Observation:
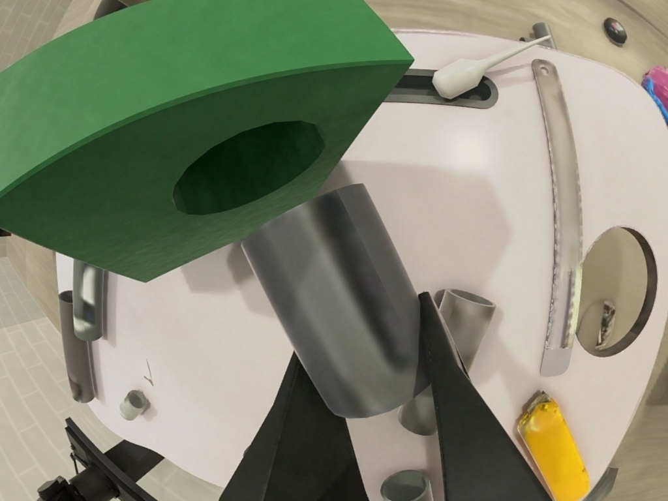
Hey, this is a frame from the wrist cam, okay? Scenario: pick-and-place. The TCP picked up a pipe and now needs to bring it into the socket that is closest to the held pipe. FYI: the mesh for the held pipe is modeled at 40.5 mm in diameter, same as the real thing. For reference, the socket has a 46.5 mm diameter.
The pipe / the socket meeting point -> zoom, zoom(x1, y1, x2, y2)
zoom(70, 40, 450, 420)
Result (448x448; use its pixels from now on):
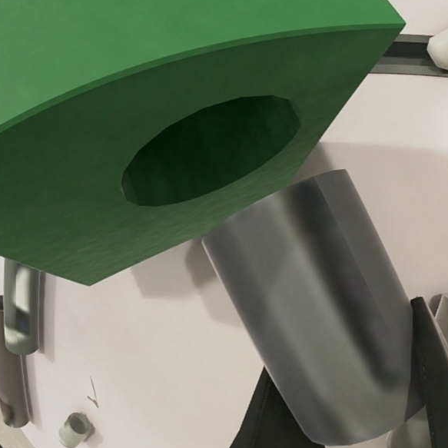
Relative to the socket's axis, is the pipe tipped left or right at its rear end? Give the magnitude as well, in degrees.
0°
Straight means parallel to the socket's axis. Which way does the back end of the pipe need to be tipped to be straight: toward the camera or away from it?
The back end needs to be tipped toward the camera.
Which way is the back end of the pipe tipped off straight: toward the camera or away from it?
The back end is tipped away from the camera.
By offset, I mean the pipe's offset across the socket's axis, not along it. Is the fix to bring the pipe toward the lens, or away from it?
Toward the lens, 8.4 mm.
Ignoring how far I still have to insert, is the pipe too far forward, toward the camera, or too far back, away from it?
It's too far back.
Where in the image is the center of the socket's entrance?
(214, 158)
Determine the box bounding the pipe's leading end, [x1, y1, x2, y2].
[202, 169, 348, 243]
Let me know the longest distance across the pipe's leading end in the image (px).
162 px
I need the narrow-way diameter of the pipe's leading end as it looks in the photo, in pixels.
23 px
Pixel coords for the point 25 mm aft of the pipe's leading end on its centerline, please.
(318, 296)
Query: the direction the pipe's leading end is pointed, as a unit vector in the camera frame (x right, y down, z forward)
[-0.44, -0.90, -0.02]
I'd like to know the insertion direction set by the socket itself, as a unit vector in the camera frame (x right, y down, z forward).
[-0.45, -0.89, 0.04]
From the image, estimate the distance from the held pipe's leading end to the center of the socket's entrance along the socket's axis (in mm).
15.8 mm
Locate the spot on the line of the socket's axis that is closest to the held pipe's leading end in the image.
(241, 216)
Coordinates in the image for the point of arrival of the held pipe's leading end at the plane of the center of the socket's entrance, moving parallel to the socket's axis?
(249, 155)
